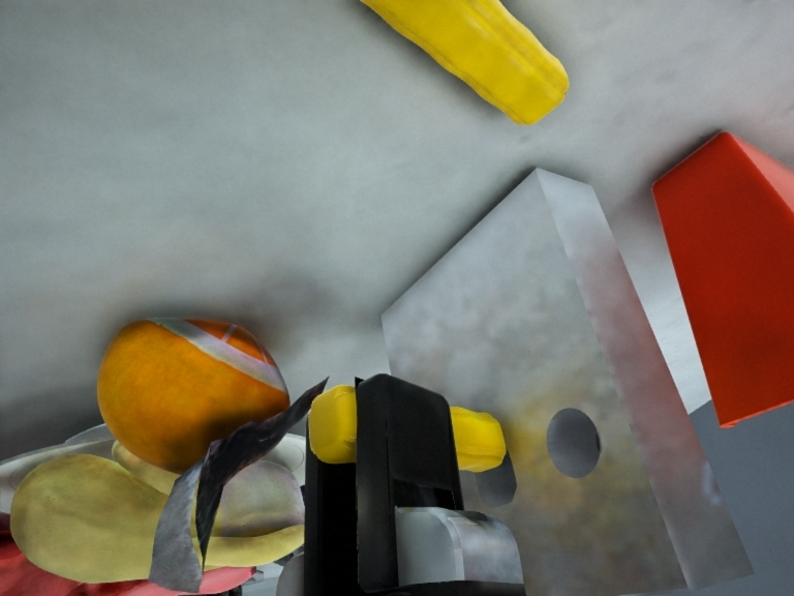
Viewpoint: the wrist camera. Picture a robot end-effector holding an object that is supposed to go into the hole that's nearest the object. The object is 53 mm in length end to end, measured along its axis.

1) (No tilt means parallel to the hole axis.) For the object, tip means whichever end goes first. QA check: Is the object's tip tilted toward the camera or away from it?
The tip is tilted 14.7° away from the camera.
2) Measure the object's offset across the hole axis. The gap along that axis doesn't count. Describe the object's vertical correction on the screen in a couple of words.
Move it down
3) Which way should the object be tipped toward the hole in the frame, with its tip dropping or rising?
rising
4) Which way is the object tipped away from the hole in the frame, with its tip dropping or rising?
dropping
